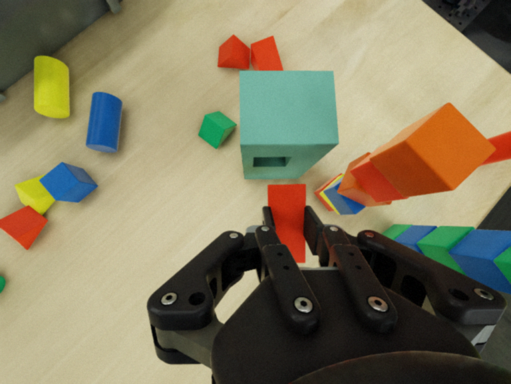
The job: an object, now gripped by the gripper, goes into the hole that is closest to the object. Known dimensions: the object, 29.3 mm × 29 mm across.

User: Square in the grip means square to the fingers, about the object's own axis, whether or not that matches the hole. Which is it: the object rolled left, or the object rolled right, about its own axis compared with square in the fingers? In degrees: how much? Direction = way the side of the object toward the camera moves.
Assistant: left, 5 degrees
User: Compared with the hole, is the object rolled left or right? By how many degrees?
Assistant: left, 5 degrees
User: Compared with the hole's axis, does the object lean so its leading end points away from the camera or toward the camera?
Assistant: away
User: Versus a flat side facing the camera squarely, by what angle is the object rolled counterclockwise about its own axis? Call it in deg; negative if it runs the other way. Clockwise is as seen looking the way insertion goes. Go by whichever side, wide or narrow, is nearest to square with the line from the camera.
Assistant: -5
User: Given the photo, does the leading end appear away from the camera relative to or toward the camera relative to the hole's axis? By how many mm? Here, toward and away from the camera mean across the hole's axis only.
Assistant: Unclear from this view: somewhere between 8.0 mm toward and 5.0 mm away. I'd look again from closer, or from another side.
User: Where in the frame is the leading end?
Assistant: [285, 190]
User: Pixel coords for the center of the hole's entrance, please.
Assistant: [271, 162]
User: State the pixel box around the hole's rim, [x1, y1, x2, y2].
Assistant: [253, 156, 292, 167]
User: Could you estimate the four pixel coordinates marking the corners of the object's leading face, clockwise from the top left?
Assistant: [267, 184], [306, 183], [300, 195], [267, 195]
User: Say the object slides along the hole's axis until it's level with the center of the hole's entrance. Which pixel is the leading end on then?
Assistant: [284, 161]
